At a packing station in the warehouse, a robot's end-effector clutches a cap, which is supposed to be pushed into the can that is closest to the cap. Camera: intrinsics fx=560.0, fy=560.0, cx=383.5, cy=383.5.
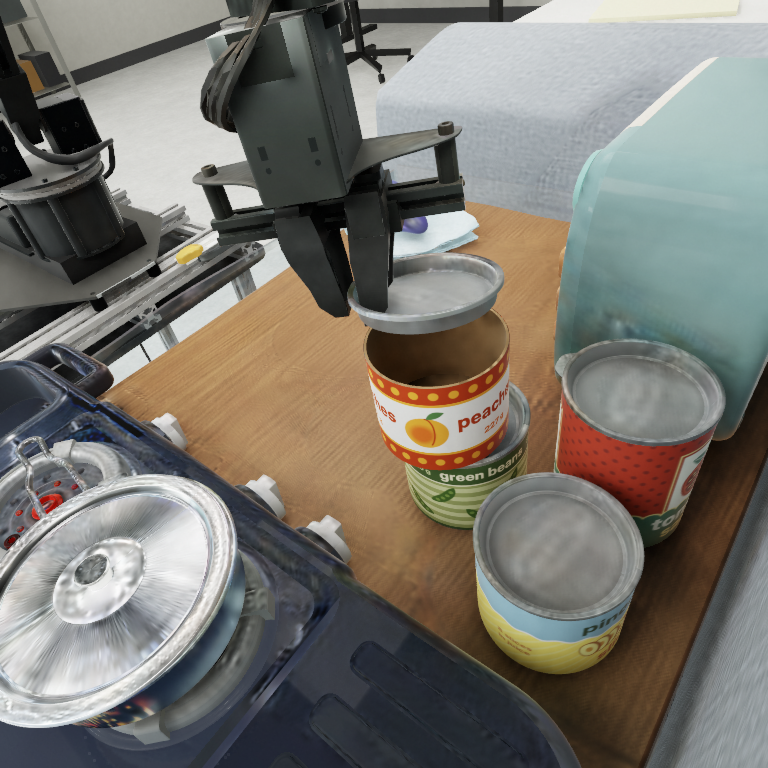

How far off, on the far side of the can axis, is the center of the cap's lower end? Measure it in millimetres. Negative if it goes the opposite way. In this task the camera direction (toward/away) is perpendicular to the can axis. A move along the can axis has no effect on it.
3.2
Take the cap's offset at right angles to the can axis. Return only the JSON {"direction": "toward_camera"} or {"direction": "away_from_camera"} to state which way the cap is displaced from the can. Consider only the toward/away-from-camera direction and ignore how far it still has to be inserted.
{"direction": "away_from_camera"}
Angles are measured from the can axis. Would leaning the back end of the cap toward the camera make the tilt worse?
No
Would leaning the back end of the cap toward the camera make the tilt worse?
No
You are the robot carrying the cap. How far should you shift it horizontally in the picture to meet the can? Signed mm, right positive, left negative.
+2.0 mm
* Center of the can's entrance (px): [434, 338]
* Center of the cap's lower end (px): [426, 301]
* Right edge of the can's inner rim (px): [506, 330]
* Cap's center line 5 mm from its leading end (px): [425, 290]
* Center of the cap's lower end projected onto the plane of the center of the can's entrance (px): [430, 334]
